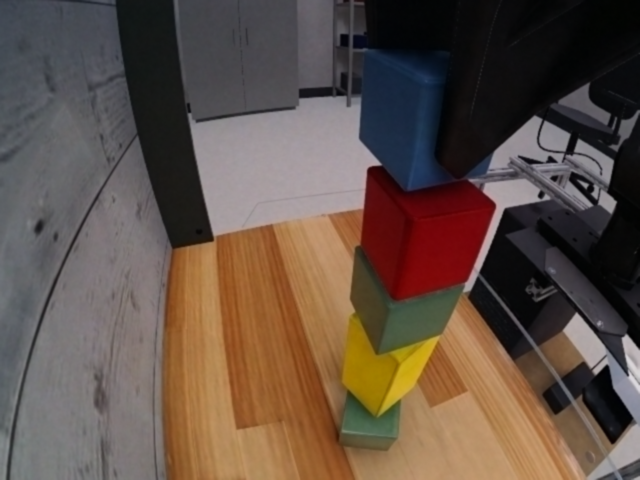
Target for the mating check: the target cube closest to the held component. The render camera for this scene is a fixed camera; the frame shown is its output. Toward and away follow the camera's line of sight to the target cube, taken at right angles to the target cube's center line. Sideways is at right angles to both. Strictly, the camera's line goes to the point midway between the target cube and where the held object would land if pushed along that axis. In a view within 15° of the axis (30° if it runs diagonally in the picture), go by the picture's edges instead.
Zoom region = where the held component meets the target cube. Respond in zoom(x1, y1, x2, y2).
zoom(310, 30, 550, 270)
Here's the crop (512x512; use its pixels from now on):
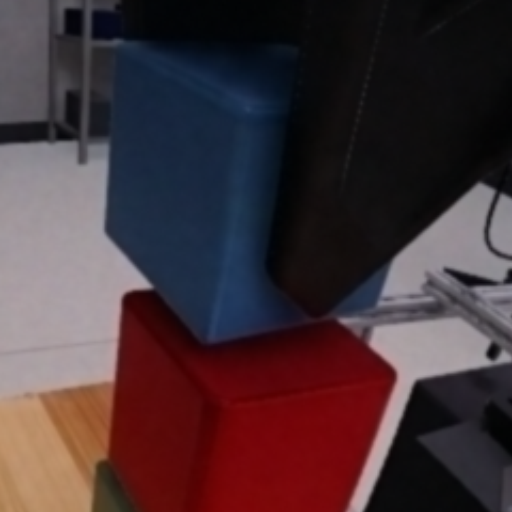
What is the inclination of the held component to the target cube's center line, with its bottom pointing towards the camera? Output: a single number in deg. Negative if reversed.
-8
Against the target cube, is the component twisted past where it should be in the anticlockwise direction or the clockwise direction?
anticlockwise
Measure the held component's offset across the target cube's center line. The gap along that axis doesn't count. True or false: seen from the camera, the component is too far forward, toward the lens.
False
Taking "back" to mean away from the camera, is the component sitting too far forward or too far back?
too far back
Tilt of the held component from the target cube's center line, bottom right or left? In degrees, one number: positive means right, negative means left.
-2
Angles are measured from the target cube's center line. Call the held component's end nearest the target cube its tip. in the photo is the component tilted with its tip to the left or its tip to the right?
left
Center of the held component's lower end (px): (238, 270)
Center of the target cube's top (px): (258, 328)
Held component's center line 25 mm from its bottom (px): (269, 99)
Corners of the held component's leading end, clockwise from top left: (100, 234), (262, 213), (378, 313), (202, 351)
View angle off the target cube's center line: 64°
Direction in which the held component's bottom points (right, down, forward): [0.01, 0.69, 0.73]
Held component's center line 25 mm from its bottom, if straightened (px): (262, 93)
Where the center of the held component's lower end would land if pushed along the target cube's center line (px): (233, 298)
